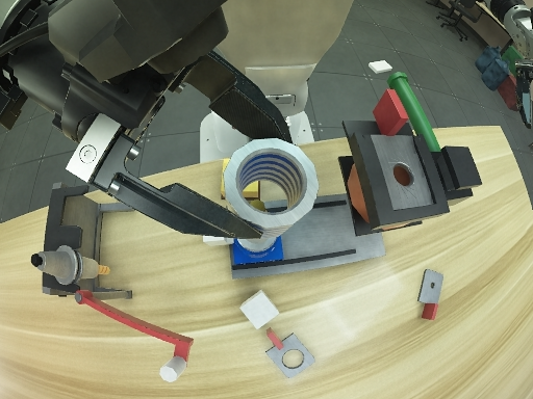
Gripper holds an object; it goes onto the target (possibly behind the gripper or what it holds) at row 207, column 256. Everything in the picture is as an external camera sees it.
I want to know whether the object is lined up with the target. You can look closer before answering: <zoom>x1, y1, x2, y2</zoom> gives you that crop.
<zoom>190, 150, 300, 260</zoom>
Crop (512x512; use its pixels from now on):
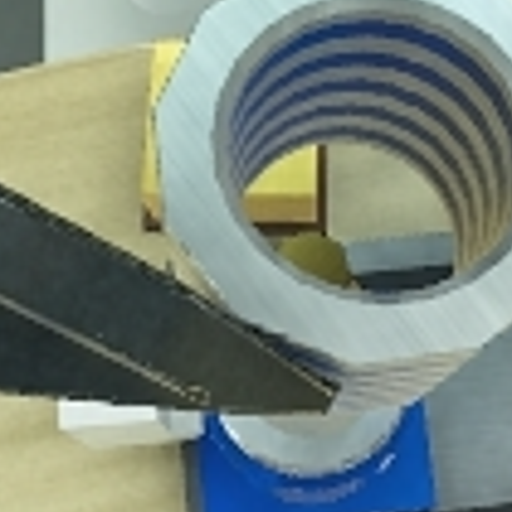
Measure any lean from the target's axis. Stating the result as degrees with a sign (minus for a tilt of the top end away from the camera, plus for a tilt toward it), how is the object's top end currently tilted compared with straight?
+2°
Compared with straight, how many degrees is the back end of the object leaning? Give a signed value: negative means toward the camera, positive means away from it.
-2°
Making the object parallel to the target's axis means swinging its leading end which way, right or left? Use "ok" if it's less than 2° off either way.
right
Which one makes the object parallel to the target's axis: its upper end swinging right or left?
left
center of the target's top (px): [309, 268]
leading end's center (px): [342, 251]
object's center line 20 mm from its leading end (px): [357, 209]
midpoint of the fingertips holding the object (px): [403, 200]
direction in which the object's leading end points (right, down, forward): [-0.10, 0.28, 0.95]
